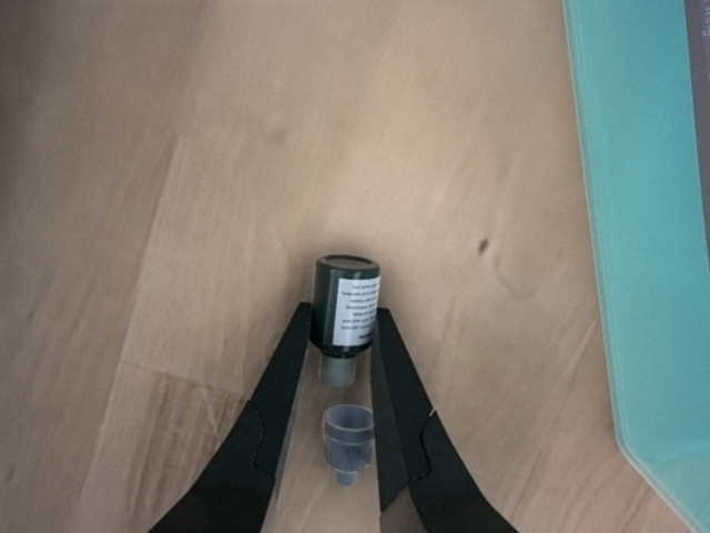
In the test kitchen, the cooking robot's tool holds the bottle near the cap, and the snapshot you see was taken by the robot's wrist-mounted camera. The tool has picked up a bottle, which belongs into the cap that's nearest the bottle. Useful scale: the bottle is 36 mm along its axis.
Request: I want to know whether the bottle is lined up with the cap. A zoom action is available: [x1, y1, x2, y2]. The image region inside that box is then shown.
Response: [190, 260, 440, 510]
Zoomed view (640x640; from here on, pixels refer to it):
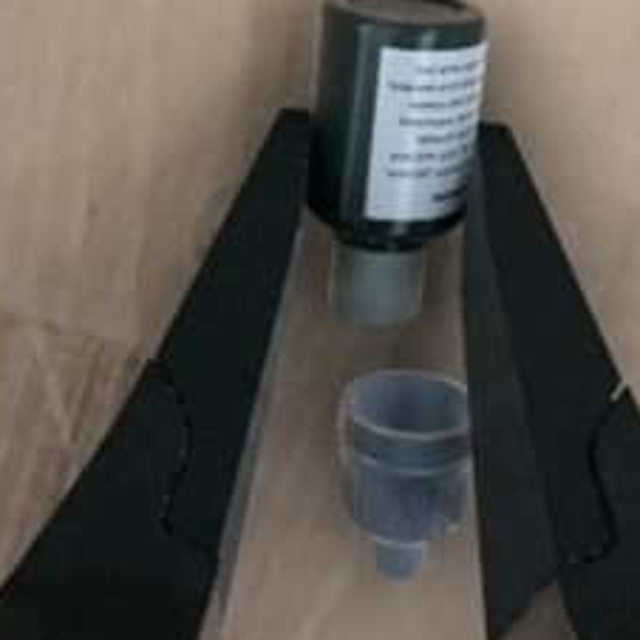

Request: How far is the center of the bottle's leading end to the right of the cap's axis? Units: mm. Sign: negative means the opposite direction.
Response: -5

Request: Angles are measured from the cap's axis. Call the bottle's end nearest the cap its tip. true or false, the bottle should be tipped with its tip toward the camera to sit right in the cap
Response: true
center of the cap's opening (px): (412, 402)
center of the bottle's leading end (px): (374, 302)
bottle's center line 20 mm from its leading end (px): (391, 141)
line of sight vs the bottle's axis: 63°
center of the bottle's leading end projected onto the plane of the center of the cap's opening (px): (366, 398)
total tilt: 4°
